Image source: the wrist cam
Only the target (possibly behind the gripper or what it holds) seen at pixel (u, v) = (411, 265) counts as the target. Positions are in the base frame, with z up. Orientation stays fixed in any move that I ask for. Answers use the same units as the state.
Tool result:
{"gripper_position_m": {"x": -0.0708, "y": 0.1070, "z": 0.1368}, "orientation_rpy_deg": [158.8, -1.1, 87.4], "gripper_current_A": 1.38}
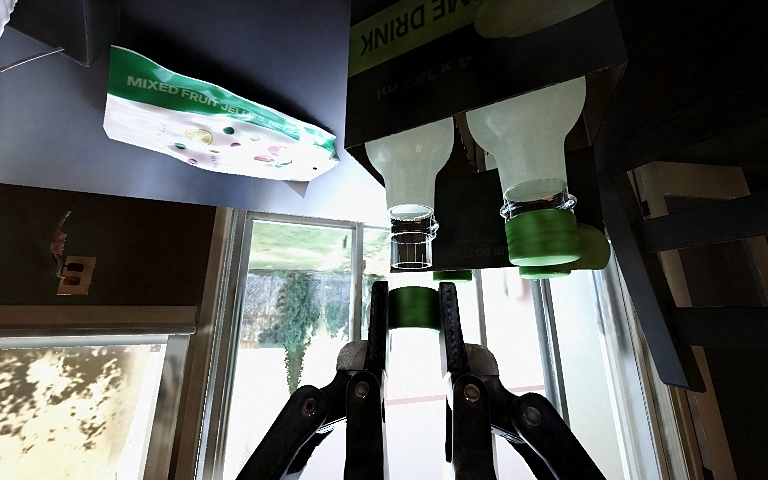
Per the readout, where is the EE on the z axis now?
0.1368 m

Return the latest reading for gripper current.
1.38 A
